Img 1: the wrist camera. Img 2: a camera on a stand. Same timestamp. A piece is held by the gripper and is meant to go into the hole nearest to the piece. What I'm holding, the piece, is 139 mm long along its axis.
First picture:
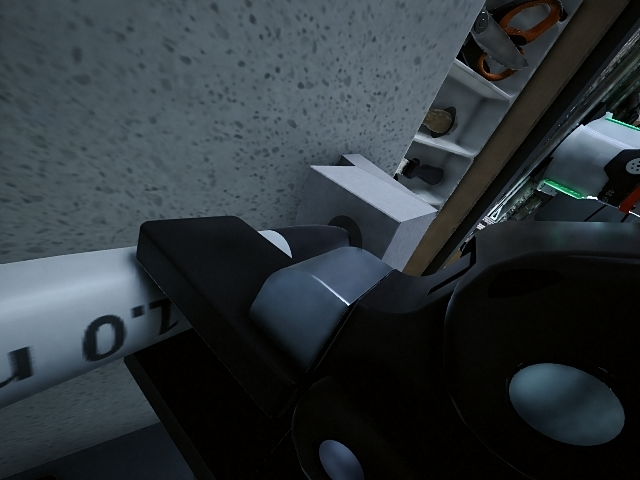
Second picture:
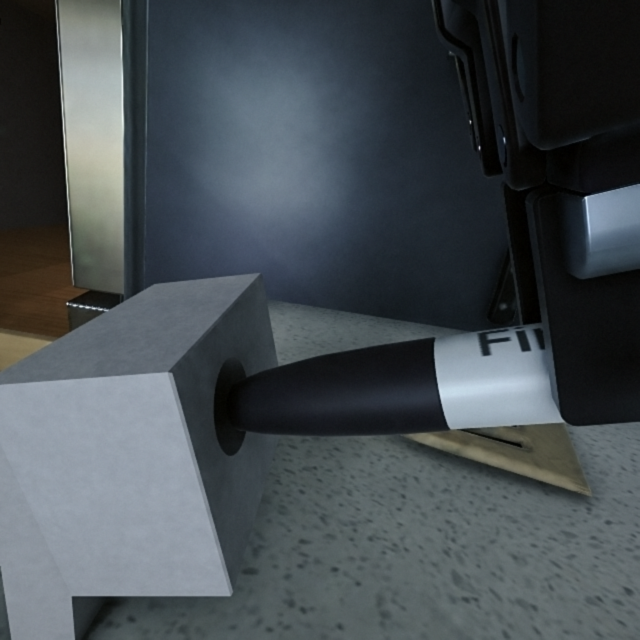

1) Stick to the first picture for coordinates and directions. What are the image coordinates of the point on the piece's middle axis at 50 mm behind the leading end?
(272, 260)
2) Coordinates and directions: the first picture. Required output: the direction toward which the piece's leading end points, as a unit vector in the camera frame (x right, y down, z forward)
[0.52, -0.13, 0.84]
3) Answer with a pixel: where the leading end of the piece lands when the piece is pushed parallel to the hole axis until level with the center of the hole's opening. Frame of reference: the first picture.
(342, 240)
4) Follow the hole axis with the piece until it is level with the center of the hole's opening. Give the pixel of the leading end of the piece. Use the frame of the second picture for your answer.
(233, 405)
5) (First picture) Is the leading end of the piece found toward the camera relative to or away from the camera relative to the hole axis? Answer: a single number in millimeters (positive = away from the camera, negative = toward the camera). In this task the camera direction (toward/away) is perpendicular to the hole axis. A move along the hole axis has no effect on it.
-0.2
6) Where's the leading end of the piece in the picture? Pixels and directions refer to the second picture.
(240, 405)
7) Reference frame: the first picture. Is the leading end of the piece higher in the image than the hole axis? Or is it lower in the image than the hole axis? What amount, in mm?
Higher, 0.3 mm
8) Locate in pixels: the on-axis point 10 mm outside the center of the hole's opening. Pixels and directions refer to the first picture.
(328, 245)
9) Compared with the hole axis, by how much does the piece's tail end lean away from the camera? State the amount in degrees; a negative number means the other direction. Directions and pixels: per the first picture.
-14
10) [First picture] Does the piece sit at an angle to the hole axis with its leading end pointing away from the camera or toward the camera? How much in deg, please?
Away, 14 deg
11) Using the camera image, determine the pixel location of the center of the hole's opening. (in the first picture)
(342, 241)
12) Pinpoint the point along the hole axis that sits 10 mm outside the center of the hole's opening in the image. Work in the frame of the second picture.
(270, 402)
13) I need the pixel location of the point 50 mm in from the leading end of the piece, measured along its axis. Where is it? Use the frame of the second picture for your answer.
(436, 382)
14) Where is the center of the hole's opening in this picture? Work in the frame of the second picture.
(233, 404)
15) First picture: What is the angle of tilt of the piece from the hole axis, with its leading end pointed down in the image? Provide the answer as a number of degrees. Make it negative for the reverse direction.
0
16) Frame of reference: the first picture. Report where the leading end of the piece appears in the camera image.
(339, 241)
